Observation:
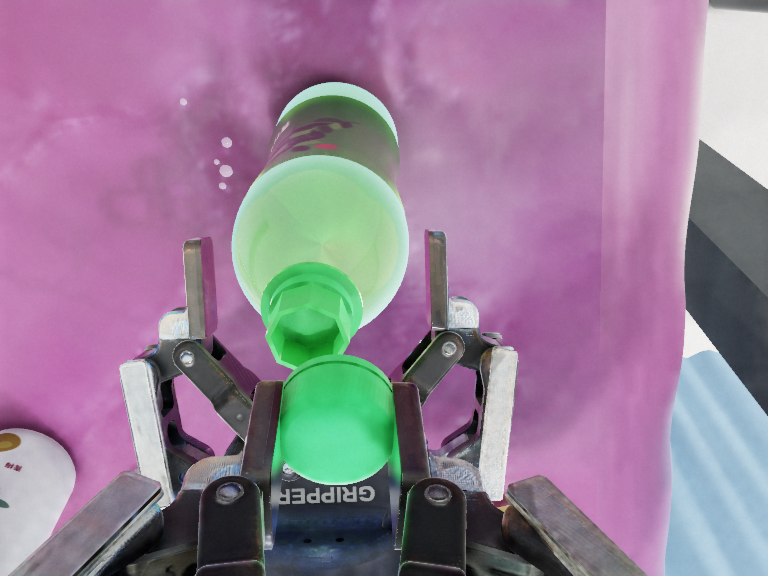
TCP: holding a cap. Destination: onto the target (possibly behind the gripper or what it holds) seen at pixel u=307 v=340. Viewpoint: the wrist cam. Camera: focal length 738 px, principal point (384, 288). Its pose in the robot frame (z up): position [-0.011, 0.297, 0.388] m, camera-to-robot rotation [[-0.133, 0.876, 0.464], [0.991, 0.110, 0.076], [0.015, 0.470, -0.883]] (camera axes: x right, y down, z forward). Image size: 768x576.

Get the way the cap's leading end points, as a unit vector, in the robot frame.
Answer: [-0.02, 0.00, -1.00]
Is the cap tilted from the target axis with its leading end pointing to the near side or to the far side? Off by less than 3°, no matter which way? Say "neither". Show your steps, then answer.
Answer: Leading end at (338, 401)
10 mm back along its center line: (336, 426)
If it were straight, that would be at (336, 425)
The difference has a component of 0.7 px to the far side
At about 3.22 px/mm, that's 0.7 / 3.22 = 0.2 mm
Its rear end leans asin(0.2 / 10) = 1° that way, so its leading end points to the near side
Final answer: neither
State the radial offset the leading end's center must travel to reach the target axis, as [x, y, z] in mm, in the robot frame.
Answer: [0.5, -10.1, 0.0]
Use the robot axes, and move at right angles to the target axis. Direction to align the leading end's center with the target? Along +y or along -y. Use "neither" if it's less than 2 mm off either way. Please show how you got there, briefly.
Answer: Move right ≈ -10.1 mm, along [-0.01, 1.00, 0.00]
Move to the far side ≈ 0.5 mm, along [1.00, 0.01, 0.00]
y: -10.1 × 1.0 + 0.5 × 0.01 = -10.1 mm
Final answer: -y
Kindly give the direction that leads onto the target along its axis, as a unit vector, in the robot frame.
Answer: [0.00, 0.00, -1.00]
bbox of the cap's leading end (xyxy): [280, 353, 395, 445]
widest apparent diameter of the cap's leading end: 115 px
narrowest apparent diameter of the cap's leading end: 91 px
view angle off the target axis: 32°
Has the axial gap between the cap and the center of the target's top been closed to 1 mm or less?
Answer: no
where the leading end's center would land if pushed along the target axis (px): (342, 342)
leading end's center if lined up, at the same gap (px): (298, 399)
